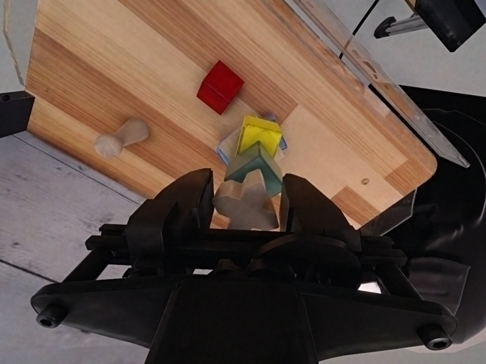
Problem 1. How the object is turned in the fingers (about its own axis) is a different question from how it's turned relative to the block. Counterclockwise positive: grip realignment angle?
-24°
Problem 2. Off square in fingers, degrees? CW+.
-24°
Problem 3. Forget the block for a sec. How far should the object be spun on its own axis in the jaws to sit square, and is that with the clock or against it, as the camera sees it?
24 degrees with the clock
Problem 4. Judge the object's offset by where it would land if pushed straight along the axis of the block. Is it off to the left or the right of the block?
left
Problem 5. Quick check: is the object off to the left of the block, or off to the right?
It's off to the left.
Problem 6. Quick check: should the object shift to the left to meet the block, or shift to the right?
It should shift to the right.
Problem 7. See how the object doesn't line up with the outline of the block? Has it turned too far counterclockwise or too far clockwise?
clockwise
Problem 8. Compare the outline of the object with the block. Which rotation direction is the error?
Clockwise
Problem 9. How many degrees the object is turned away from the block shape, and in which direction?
15° clockwise
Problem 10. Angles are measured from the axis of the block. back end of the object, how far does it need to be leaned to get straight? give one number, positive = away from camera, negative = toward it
+13°
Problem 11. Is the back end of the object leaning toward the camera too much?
Yes
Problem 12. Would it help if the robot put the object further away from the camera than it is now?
Yes
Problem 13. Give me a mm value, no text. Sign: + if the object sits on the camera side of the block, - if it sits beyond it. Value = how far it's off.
1
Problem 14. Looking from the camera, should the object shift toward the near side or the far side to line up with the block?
Far side
